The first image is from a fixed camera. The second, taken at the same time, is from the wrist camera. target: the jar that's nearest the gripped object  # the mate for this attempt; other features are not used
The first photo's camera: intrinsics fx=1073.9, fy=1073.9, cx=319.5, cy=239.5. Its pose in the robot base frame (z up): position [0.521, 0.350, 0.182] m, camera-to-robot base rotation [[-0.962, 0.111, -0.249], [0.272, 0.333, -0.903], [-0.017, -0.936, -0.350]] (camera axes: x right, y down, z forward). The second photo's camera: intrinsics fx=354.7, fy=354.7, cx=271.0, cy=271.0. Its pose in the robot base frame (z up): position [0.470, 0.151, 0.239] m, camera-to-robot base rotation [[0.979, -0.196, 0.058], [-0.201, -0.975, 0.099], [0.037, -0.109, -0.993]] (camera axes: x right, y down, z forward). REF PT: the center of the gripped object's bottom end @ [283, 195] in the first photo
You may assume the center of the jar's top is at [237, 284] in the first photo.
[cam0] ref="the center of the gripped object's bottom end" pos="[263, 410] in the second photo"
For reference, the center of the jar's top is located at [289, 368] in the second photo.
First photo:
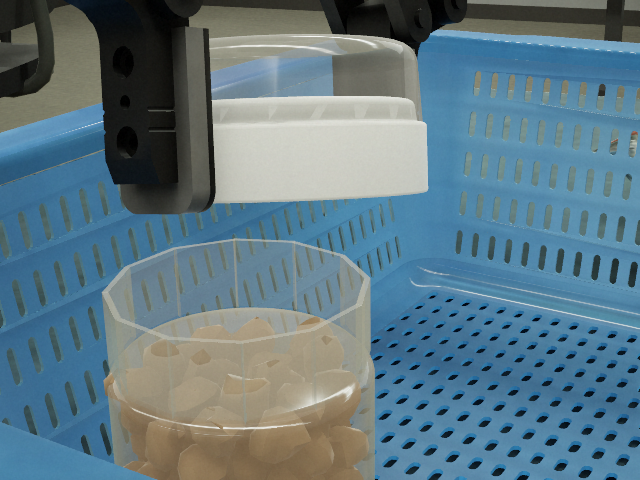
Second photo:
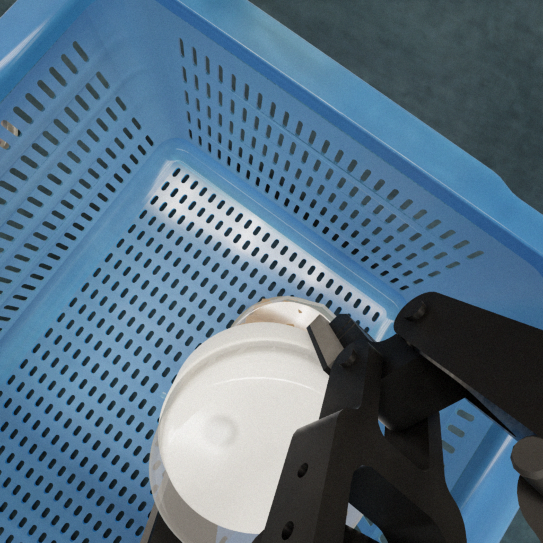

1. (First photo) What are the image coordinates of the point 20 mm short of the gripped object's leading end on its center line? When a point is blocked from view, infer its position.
[280, 110]
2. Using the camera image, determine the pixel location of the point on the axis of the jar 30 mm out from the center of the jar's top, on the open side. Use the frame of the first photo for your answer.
[231, 160]
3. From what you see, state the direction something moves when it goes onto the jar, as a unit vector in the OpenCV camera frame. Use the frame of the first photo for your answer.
[0.02, 0.94, 0.35]
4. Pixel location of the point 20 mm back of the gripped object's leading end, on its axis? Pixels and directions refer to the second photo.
[263, 446]
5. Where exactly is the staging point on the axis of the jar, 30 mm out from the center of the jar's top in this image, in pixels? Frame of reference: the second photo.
[297, 383]
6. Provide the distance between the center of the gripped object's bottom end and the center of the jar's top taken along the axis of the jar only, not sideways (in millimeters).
17.3
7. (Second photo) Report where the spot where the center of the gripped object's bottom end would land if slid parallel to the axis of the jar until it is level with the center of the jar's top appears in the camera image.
[262, 399]
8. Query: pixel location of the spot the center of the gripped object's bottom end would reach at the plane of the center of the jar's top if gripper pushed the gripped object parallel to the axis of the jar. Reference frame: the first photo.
[285, 263]
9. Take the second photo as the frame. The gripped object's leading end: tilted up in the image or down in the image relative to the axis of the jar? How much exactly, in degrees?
16 degrees up
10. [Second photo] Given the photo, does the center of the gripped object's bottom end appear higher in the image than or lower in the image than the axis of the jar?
lower
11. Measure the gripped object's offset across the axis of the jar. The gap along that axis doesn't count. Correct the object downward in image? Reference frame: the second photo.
No
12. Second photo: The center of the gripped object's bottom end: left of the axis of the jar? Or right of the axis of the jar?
left
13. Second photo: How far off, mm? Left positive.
11.5 mm
